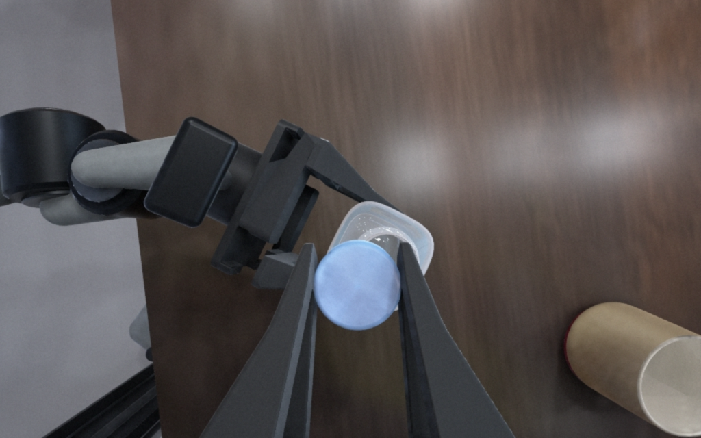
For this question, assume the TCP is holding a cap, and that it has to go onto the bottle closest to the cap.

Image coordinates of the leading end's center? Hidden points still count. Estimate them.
(357, 279)
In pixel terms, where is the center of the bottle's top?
(388, 264)
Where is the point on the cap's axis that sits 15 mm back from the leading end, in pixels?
(357, 286)
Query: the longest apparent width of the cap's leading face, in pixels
80 px
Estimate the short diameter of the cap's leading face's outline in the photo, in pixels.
79 px
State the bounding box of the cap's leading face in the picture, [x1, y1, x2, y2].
[318, 239, 397, 319]
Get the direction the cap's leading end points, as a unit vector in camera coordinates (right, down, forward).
[0.03, 0.02, 1.00]
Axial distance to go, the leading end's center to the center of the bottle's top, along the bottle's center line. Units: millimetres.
Hard to tell when looking along the axis: about 5 to 21 mm. A look from the side would settle it.
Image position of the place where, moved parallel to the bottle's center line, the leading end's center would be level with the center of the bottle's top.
(357, 275)
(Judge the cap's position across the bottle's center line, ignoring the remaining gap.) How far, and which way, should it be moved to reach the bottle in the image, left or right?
12.9 mm right
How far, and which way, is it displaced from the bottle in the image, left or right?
12.9 mm left
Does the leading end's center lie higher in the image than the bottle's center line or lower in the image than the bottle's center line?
lower
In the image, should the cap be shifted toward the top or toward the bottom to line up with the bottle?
Toward the top
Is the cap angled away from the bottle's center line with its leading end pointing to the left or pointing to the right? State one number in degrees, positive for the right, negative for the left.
1
